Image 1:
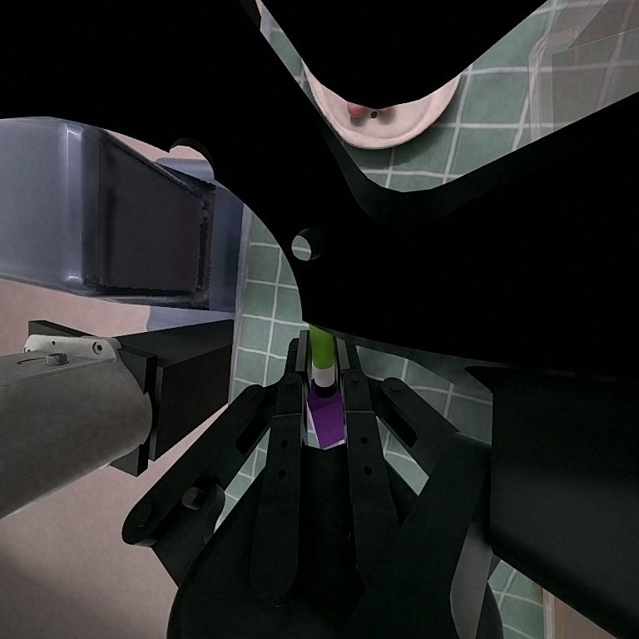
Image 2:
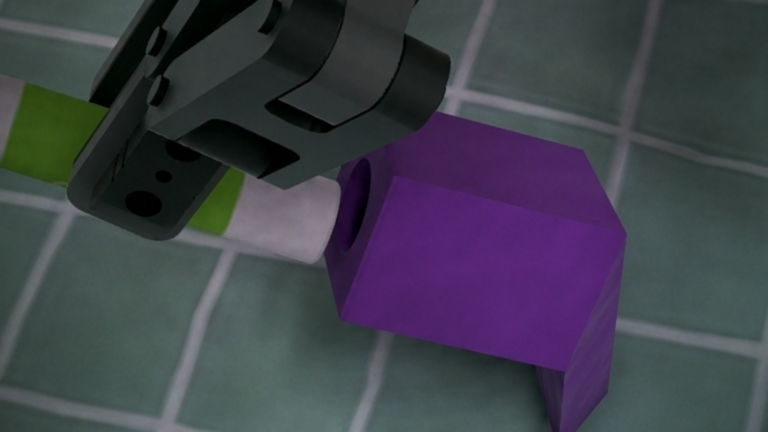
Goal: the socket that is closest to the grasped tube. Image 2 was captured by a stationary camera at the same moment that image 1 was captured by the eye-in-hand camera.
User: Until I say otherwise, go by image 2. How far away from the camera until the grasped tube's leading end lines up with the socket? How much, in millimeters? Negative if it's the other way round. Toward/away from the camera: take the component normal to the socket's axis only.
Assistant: -4.5

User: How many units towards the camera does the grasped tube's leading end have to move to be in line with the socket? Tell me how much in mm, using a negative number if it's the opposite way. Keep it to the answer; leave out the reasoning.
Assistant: +4.5

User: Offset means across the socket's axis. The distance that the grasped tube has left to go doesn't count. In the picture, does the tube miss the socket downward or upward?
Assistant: It misses downward in the picture.

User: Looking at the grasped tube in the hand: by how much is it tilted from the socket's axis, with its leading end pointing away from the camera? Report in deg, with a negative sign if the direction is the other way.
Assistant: -3

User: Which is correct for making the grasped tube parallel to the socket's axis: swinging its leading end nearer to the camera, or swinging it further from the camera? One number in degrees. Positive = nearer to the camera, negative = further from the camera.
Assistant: -3

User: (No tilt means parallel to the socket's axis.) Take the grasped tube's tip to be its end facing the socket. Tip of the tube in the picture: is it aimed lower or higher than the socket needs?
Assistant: lower

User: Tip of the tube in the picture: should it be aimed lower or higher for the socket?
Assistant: higher
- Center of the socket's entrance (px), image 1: (325, 388)
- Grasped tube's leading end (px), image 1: (324, 379)
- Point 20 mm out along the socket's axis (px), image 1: (321, 369)
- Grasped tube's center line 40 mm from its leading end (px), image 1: (321, 338)
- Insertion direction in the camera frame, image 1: [0.15, 0.88, 0.46]
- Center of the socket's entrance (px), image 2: (353, 205)
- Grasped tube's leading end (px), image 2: (326, 223)
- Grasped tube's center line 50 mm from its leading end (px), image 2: (71, 143)
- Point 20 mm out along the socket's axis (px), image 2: (251, 180)
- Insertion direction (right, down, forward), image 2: [0.93, 0.23, 0.28]
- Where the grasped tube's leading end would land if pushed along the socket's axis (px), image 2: (341, 227)
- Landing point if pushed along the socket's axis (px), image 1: (325, 382)
